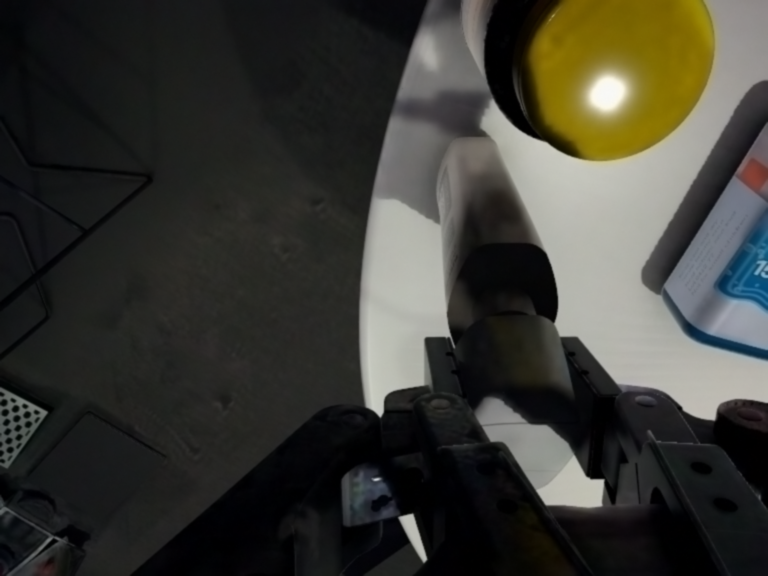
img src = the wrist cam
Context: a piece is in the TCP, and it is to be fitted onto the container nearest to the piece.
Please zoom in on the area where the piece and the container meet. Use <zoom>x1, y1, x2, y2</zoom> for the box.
<zoom>380, 290, 590, 500</zoom>
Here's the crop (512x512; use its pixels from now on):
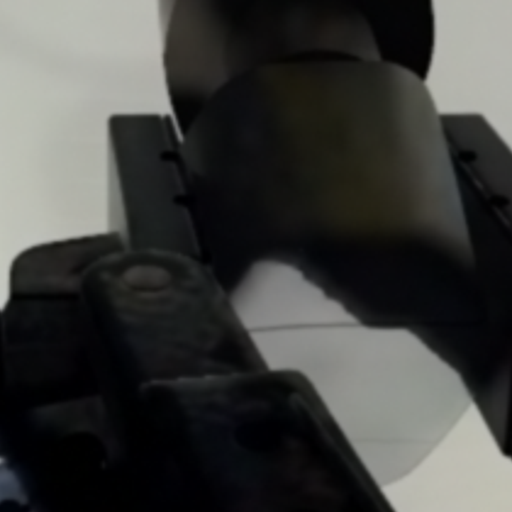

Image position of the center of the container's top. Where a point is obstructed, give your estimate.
x=316, y=116

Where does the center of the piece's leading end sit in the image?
x=302, y=204

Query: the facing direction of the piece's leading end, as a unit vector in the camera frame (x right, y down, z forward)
[-0.01, -0.68, 0.73]

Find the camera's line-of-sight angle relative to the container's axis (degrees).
38 degrees

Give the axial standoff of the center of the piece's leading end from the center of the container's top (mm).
6.4 mm

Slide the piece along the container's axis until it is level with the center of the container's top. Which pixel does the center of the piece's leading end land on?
x=294, y=167

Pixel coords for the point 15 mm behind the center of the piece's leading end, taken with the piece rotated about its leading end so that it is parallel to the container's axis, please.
x=322, y=299

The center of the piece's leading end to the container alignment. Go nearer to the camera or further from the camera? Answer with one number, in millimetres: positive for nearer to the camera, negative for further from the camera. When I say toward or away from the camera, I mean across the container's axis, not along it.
+6.6

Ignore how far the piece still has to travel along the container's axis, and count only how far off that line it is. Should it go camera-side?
Yes.

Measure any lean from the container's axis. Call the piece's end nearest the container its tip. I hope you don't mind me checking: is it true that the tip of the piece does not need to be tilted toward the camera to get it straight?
Yes

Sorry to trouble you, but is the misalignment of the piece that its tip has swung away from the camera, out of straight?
No
